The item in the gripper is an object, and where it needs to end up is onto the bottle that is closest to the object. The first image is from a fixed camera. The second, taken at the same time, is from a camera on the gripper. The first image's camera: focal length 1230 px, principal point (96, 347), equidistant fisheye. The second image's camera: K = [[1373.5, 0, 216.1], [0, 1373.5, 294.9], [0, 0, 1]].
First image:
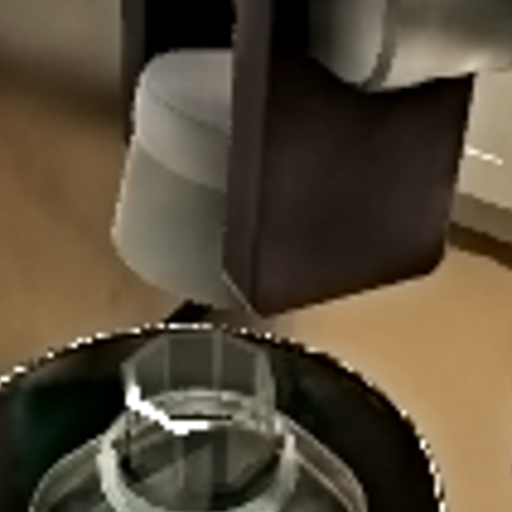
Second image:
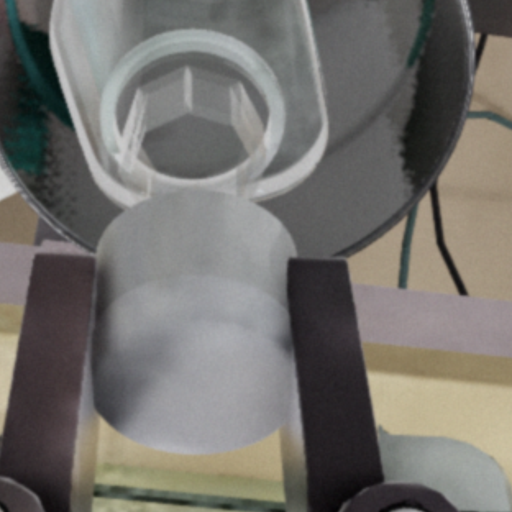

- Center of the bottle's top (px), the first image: (198, 377)
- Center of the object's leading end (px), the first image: (219, 250)
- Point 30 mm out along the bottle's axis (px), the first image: (195, 151)
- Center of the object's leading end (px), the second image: (196, 262)
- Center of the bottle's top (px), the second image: (192, 169)
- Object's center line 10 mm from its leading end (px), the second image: (196, 327)
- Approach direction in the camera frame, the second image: [-0.02, -0.57, 0.82]
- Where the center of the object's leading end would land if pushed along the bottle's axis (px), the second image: (195, 189)
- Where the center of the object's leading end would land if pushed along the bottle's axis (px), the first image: (218, 368)

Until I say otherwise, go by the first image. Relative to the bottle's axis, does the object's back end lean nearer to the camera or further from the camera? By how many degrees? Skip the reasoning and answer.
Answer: 5° further

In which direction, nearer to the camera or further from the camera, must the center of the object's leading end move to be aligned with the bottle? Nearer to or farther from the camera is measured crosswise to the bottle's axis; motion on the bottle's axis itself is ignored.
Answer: Nearer

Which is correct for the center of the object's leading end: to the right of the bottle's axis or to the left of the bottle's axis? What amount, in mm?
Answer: 2.4 mm right

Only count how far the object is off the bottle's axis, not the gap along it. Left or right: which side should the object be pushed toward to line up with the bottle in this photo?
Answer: left
